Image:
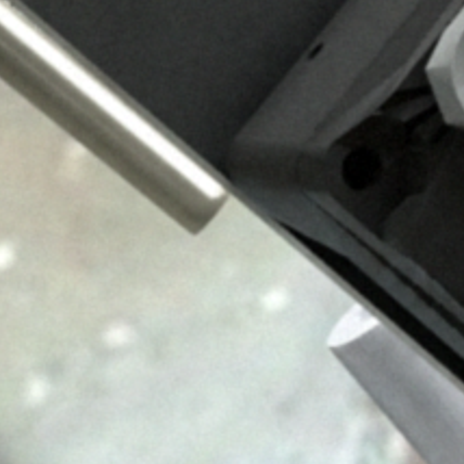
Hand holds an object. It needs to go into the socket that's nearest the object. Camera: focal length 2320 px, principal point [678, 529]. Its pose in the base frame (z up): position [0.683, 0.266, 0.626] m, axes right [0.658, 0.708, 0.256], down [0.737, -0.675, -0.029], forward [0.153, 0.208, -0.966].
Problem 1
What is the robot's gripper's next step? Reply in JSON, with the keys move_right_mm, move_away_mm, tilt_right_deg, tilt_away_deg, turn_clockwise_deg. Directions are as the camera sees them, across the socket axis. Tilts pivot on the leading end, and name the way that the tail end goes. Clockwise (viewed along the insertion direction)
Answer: {"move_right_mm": 7.6, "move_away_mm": 4.9, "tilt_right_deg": 11, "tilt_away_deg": -2, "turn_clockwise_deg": 0}

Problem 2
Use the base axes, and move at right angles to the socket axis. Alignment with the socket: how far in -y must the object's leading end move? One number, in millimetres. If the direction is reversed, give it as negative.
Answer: -8

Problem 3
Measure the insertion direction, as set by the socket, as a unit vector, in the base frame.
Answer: [0.97, 0.00, -0.23]

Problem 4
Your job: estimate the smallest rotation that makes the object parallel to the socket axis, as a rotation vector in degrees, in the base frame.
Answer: [-2, 4, -10]

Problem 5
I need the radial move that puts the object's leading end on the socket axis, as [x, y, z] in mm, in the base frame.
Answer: [-0.8, 8.3, -3.4]

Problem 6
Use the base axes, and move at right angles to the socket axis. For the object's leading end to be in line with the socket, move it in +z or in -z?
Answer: -z

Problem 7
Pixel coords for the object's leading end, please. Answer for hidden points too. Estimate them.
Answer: [212, 212]

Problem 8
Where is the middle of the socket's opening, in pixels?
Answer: [381, 301]

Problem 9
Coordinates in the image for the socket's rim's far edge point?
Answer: [376, 295]

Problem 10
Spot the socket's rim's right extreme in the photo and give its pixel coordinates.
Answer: [408, 279]

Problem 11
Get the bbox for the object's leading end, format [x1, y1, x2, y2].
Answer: [193, 189, 232, 236]

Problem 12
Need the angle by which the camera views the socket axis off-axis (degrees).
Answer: 77.2°

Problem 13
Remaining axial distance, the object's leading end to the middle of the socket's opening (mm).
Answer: 19 mm

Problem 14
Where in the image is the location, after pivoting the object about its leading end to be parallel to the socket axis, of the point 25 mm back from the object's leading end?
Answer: [45, 15]

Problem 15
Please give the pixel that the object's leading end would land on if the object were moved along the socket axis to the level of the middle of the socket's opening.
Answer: [332, 354]
